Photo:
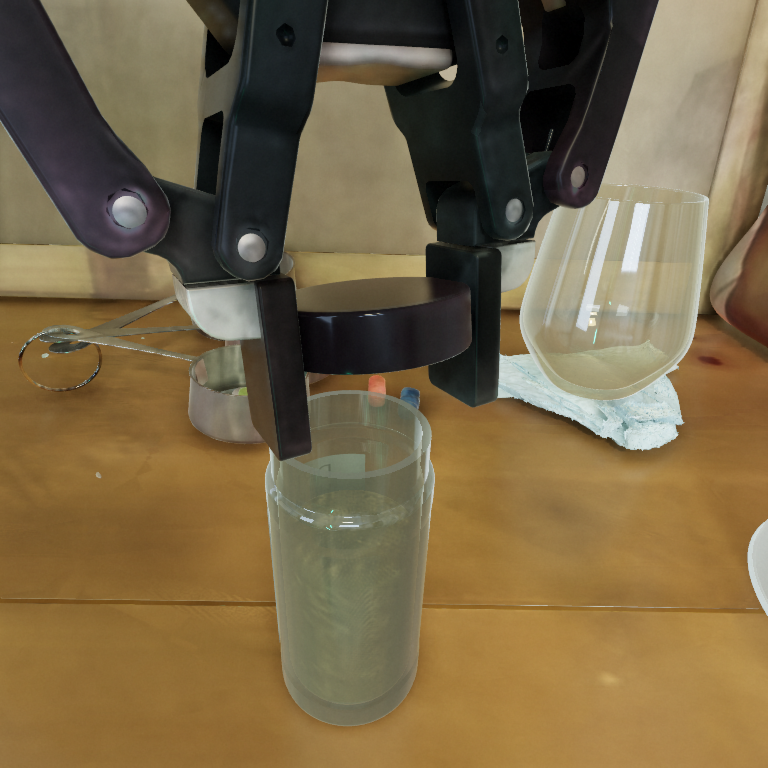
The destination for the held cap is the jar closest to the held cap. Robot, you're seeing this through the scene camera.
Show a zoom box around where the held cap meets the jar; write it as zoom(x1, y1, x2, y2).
zoom(180, 190, 580, 590)
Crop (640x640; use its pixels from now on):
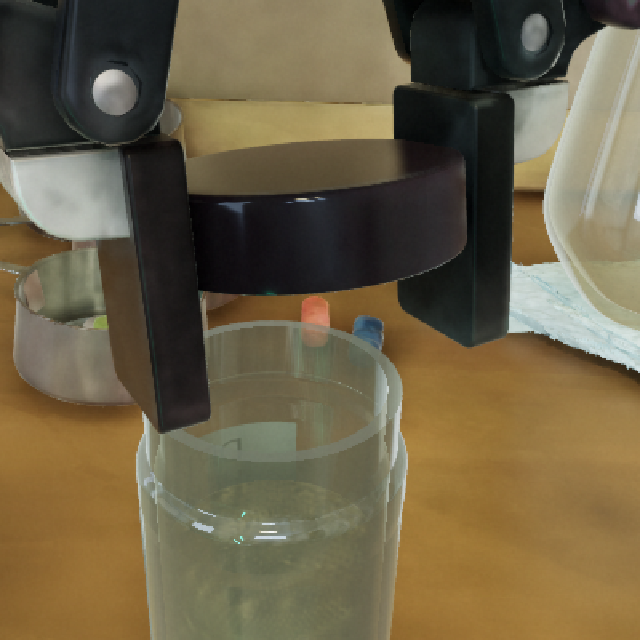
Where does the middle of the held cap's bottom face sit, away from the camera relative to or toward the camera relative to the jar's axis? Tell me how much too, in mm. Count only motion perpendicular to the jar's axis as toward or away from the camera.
away, 4.1 mm
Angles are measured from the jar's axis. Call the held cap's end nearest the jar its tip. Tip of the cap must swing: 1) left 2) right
1
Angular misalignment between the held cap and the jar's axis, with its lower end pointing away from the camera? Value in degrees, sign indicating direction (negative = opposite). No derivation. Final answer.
-9
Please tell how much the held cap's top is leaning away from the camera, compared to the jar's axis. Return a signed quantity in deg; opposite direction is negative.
9
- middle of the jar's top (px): (273, 381)
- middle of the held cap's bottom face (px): (310, 247)
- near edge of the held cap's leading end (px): (310, 295)
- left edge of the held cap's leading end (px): (155, 260)
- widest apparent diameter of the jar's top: 262 px
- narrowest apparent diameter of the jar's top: 142 px
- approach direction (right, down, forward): [-0.03, 0.88, 0.47]
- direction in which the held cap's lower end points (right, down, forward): [0.07, 0.94, 0.33]
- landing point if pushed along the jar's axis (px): (307, 367)
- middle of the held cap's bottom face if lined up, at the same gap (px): (272, 259)
